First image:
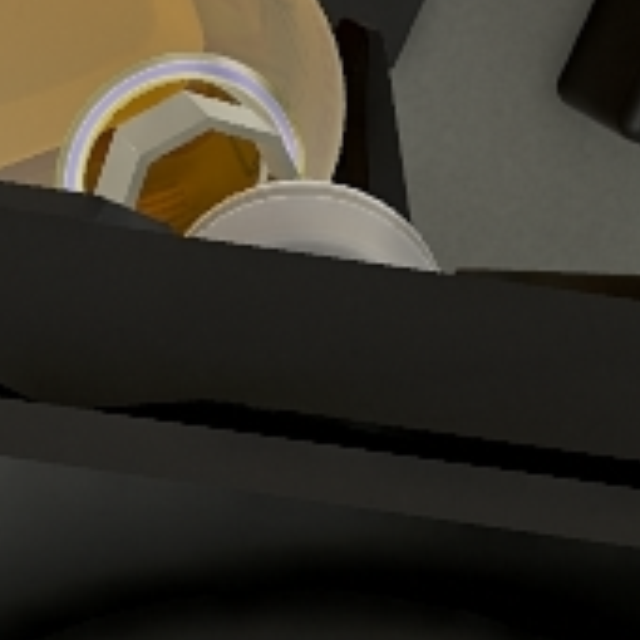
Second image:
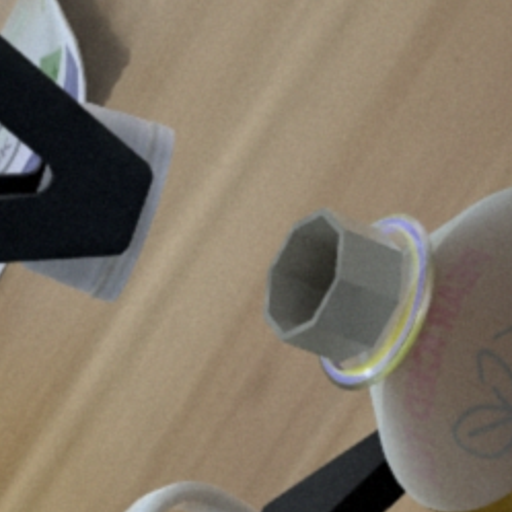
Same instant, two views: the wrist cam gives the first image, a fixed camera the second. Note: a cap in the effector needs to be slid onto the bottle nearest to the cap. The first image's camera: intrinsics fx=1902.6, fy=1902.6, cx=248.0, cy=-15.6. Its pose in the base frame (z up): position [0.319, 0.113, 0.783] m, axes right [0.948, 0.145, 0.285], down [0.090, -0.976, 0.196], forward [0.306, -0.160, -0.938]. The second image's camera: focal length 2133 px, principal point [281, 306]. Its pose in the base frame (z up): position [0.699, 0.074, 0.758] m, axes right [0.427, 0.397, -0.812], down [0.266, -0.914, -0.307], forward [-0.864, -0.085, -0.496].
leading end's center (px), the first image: [301, 319]
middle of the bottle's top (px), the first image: [214, 214]
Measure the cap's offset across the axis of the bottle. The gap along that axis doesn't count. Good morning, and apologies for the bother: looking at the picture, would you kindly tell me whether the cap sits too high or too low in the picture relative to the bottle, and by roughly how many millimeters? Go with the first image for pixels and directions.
Too low, by 1 mm
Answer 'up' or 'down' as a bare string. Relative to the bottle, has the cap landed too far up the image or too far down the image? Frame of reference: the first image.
down
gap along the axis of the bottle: 32 mm
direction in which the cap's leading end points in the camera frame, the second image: [0.92, 0.32, 0.20]
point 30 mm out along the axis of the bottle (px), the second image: [153, 215]
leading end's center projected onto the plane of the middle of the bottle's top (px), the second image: [302, 278]
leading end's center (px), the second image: [141, 215]
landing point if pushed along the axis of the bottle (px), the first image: [216, 220]
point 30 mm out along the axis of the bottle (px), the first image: [293, 305]
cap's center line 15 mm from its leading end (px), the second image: [53, 184]
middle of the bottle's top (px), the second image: [302, 273]
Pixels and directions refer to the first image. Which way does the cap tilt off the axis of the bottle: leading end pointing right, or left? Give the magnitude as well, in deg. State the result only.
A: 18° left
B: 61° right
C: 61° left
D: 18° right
D
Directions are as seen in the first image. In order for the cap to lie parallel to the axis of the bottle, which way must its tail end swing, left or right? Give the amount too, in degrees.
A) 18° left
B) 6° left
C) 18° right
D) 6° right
C
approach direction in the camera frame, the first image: [-0.28, -0.20, 0.94]
